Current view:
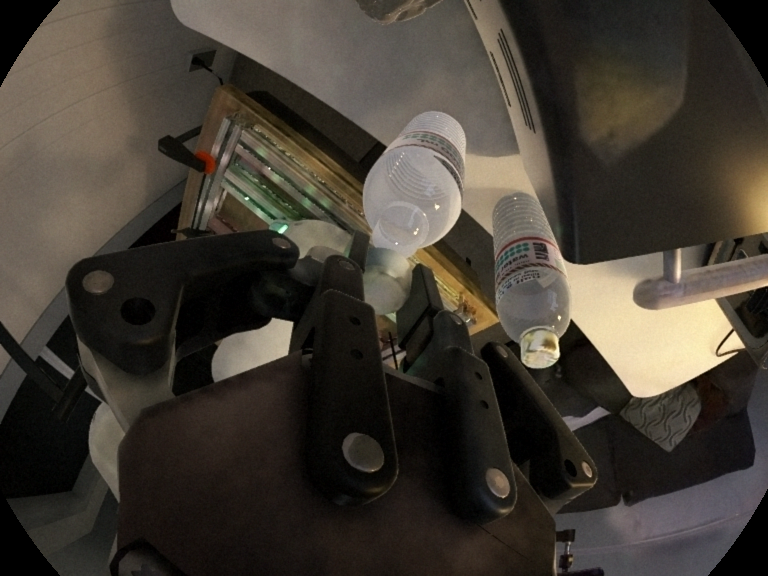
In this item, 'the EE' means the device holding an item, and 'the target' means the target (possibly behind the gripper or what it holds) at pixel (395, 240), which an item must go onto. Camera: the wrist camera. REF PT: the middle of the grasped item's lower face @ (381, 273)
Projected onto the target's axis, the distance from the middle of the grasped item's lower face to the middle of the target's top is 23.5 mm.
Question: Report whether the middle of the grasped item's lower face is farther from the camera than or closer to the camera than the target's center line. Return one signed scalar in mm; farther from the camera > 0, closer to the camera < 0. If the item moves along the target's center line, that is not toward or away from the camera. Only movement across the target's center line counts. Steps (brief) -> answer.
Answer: Leading end at (381, 273), target at (395, 240)
Gap along the axis ≈ 23.5 mm
Pushed straight on, it lands at (393, 242)
Its miss has a component of 2.7 px farther from the camera
Scale that way ≈ 1.58 px/mm
Offset = 2.7 / 1.58 = 1.7 mm
So: +1.7

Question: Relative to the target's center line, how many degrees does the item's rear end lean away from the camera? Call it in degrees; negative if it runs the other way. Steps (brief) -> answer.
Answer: If it were straight, the item would be seen about 44° from end-on
It's seen about 40° from end-on
Its rear end leans 44 - 40 = 4° closer to the camera, so its leading end points farther from the camera
So: -4

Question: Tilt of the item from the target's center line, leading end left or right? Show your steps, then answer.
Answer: Leading end at (381, 273)
10 mm back along its center line: (378, 287)
If it were straight, that would be at (375, 288)
The difference has a component of 1.9 px right
At about 2.39 px/mm, that's 1.9 / 2.39 = 0.8 mm
Its rear end leans asin(0.8 / 10) = 5° that way, so its leading end points left
So: left
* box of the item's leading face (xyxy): [352, 247, 412, 295]
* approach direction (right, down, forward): [0.25, -0.68, 0.69]
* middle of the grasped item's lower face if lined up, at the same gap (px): (383, 270)
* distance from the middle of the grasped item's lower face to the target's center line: 1.7 mm
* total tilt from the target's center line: 7 degrees
